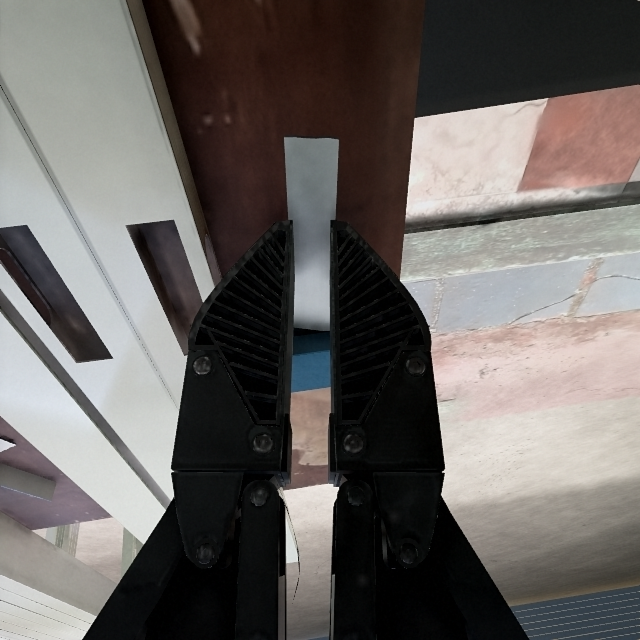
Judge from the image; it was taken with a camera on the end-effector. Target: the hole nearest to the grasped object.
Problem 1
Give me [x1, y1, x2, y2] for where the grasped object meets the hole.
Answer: [210, 230, 370, 390]
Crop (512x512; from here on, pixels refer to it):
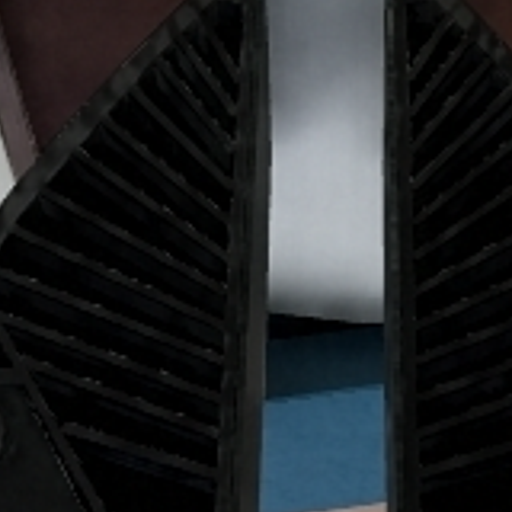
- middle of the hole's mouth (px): (328, 324)
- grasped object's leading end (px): (327, 316)
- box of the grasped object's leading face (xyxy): [268, 307, 386, 324]
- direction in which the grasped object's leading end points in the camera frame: [-0.01, 0.66, 0.75]
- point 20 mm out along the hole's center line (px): (315, 206)
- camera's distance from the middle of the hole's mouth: 17.3 cm
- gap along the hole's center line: 2.0 mm
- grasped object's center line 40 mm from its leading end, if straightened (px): (297, 50)

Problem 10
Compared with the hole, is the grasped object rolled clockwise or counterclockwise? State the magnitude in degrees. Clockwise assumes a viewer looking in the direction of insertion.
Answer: clockwise, 13 degrees

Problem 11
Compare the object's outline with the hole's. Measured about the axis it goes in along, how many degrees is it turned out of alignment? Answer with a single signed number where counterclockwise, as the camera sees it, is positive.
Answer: -13 degrees

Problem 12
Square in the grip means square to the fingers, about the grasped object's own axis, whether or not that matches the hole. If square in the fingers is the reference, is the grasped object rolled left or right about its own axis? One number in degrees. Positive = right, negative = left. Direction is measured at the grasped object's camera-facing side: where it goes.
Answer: -6

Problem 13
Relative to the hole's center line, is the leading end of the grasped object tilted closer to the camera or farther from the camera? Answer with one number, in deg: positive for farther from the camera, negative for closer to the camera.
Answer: 1
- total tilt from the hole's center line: 4 degrees
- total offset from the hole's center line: 0.4 mm
